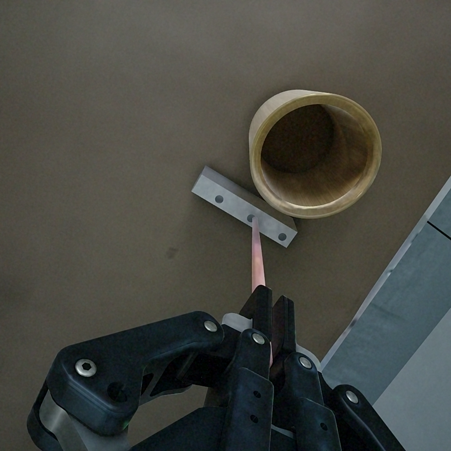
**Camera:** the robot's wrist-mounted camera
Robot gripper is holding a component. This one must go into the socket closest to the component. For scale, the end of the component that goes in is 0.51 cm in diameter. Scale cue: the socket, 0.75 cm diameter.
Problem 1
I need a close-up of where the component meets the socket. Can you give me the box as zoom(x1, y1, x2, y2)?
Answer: zoom(190, 170, 290, 270)
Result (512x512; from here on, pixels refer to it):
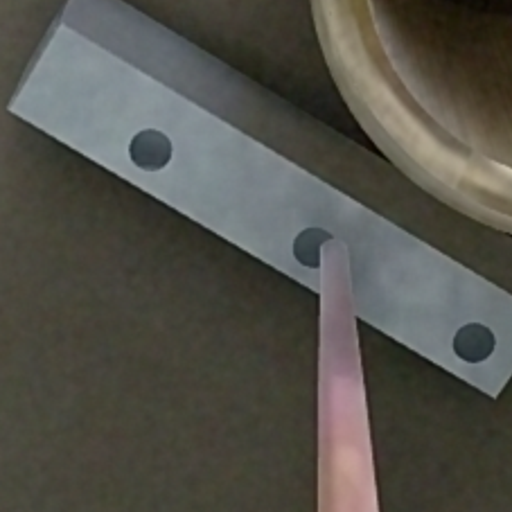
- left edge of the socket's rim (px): (292, 249)
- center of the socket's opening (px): (314, 247)
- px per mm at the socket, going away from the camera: 5.5
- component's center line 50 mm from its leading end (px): (338, 330)

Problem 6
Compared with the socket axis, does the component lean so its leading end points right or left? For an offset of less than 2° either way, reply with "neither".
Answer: neither
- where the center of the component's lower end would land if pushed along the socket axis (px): (333, 247)
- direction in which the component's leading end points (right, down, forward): [0.05, -0.26, 0.96]

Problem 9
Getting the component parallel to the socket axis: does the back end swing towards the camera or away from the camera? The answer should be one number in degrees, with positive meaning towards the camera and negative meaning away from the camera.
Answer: -4

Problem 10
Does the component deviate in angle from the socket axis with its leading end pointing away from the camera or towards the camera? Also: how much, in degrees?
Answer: away, 4°
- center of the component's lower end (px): (333, 249)
